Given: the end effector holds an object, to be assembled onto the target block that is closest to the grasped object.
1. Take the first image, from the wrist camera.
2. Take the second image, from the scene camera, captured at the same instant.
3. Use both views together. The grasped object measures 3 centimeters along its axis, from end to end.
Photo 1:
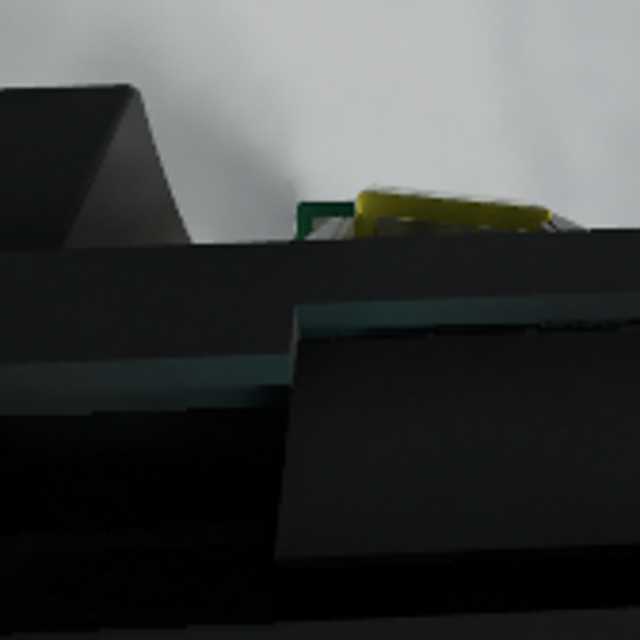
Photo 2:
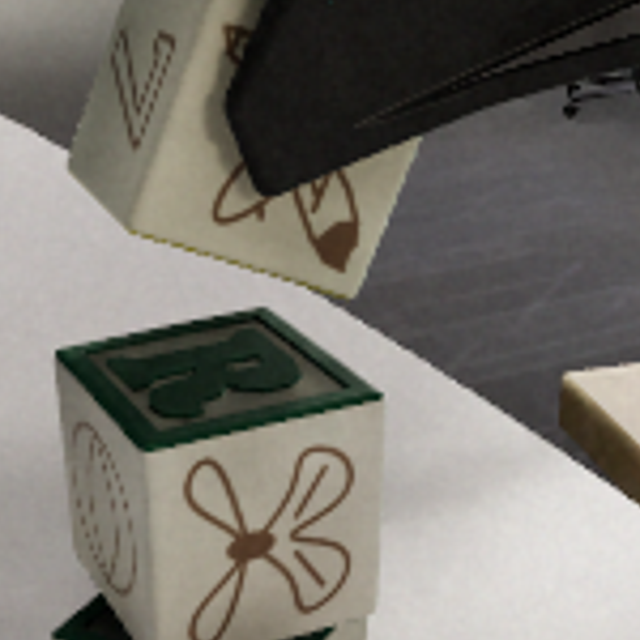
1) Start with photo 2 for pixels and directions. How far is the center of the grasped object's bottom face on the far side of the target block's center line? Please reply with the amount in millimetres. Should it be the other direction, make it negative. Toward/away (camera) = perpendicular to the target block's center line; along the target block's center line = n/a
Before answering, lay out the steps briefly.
Photo 2: leading end at (202, 232), target block at (212, 367)
Photo 1: leading end at (442, 285), target block at (371, 280)
Let g be the gap along the axis, d the offset away from photo 2's camera, and s the offset to the right in photo 2
s ≈ -0.4 mm
In photo 2 it looks 16.4 mm out along the axis: 0.91 g + 0.42 d = 16.4
In photo 1 it looks 12.3 mm across the axis (right is positive): 0.89 d - 0.45 s = 12.3
Solving: g = 11.7 mm, d = 13.6 mm
So: +13.6

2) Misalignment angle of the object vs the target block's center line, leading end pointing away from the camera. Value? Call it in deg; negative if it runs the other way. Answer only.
-9

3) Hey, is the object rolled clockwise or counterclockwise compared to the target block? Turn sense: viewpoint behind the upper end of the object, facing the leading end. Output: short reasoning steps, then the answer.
Across its leading end, its midline runs from (89, 199) to (307, 266)
Matched to the target block, that would run from (93, 202) to (302, 262)
So it's rolled about 6° clockwise
So: Clockwise

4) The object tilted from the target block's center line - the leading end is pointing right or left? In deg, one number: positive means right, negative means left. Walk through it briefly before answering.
Leading end at (202, 232)
10 mm back along its center line: (231, 157)
If it were straight, that would be at (198, 154)
The difference has a component of 33.2 px right
At about 8.45 px/mm, that's 33.2 / 8.45 = 3.9 mm
Its upper end leans asin(3.9 / 10) = 23° that way, so its leading end points left
So: -23
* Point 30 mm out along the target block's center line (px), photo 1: (368, 214)
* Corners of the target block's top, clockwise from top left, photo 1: (295, 198), (448, 196), (456, 372), (282, 375)
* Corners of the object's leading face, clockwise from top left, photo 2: (60, 169), (265, 232), (357, 306), (123, 234)
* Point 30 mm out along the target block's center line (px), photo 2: (200, 114)
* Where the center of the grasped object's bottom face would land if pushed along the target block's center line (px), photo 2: (207, 322)
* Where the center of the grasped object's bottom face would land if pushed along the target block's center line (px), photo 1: (439, 308)
